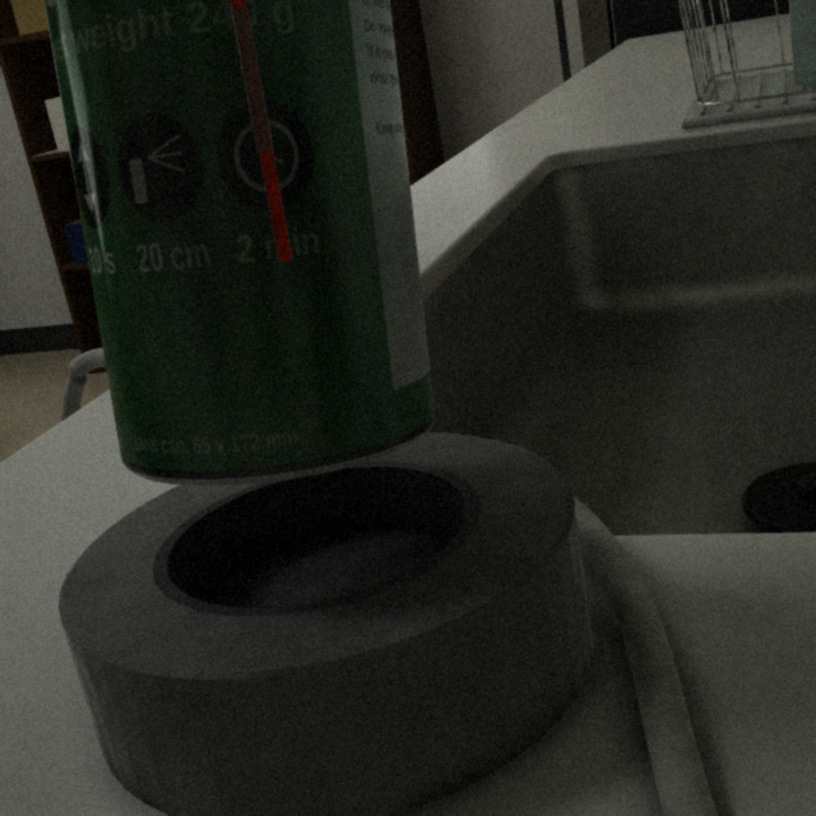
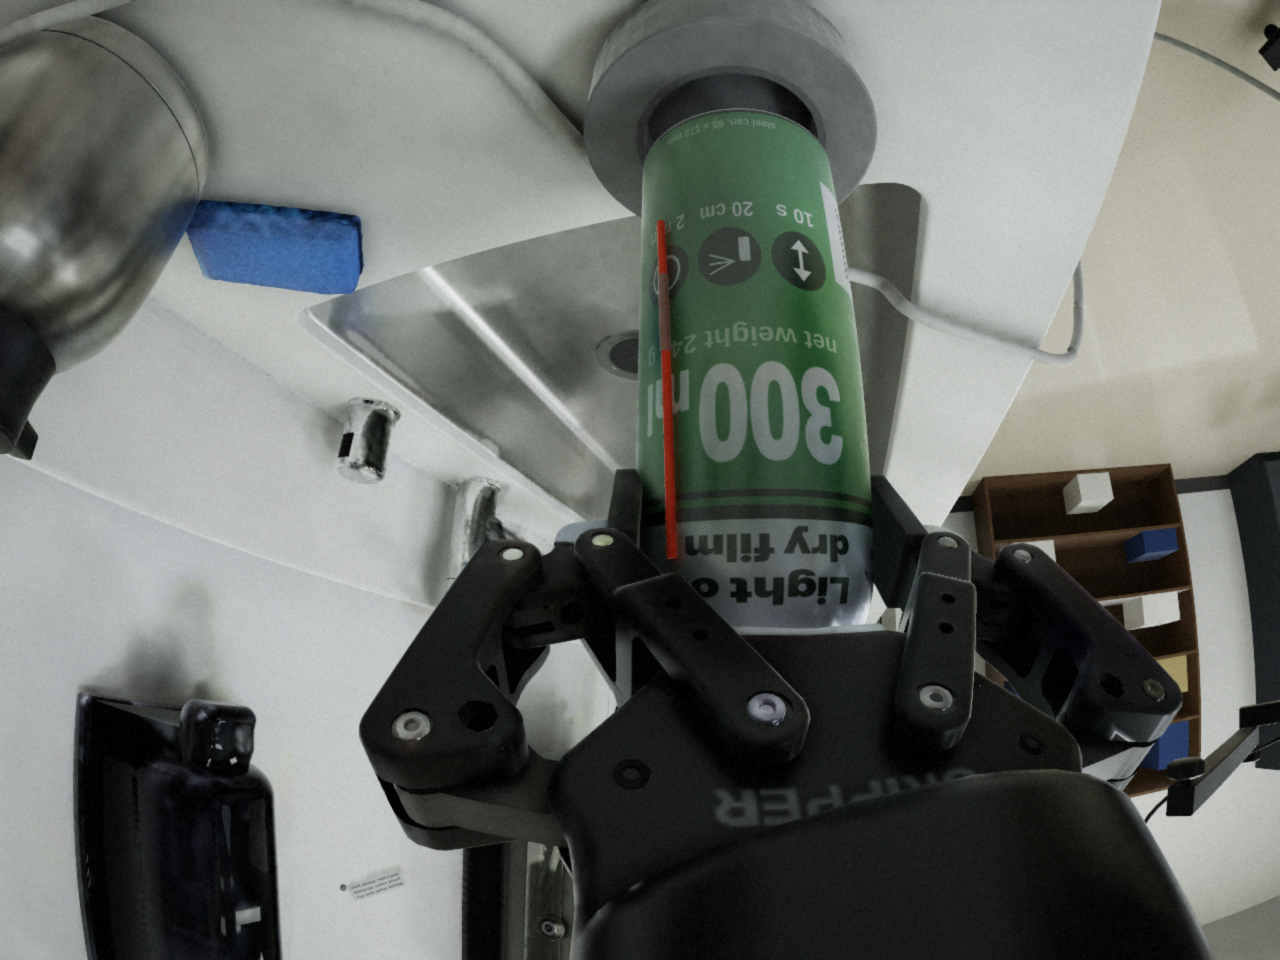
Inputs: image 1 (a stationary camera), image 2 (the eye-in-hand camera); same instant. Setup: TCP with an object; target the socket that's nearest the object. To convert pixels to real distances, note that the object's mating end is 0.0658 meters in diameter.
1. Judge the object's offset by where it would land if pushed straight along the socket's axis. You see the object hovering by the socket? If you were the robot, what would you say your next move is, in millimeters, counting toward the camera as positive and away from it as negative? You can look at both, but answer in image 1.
-3.6 mm
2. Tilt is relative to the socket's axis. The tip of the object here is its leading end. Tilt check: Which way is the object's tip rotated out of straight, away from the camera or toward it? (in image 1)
The tip is rotated 7° toward the camera.
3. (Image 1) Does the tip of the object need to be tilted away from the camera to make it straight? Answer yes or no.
yes
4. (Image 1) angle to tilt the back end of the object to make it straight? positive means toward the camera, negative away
+7°
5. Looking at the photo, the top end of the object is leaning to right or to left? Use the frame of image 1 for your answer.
right
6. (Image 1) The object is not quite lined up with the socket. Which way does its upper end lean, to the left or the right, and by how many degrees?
To the right, 4°
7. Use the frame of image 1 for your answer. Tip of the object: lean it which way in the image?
Right
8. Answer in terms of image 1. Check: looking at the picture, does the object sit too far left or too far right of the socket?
Too far left
